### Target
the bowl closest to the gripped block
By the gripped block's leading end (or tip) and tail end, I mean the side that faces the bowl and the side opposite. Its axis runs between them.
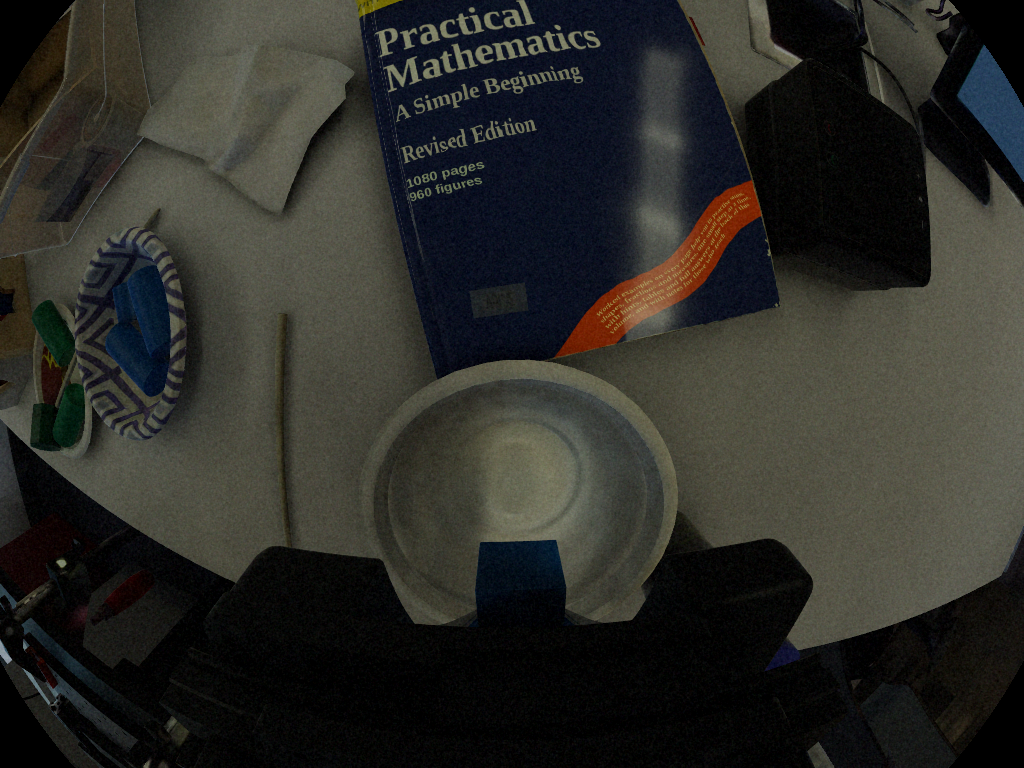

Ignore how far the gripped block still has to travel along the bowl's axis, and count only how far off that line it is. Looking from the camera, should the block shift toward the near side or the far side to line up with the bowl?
Near side
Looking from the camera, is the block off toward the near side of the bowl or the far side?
Far side
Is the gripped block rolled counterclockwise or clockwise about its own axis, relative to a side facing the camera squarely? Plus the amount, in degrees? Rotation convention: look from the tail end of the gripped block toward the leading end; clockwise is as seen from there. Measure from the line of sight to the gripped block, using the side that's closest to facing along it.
clockwise, 1°
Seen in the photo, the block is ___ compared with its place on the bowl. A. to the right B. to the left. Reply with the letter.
B
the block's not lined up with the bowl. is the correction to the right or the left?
to the right
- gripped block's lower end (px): [519, 598]
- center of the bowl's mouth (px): [519, 525]
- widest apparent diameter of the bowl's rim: 289 px
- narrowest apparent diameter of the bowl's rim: 247 px
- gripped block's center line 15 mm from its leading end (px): [520, 622]
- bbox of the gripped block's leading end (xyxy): [479, 538, 556, 644]
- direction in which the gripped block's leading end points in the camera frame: [-0.02, -0.19, 0.98]
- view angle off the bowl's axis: 30°
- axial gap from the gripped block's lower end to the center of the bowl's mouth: 31 mm
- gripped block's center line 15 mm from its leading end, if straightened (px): [520, 621]
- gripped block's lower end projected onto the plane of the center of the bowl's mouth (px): [517, 557]
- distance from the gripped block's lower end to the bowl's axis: 19 mm
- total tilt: 1°
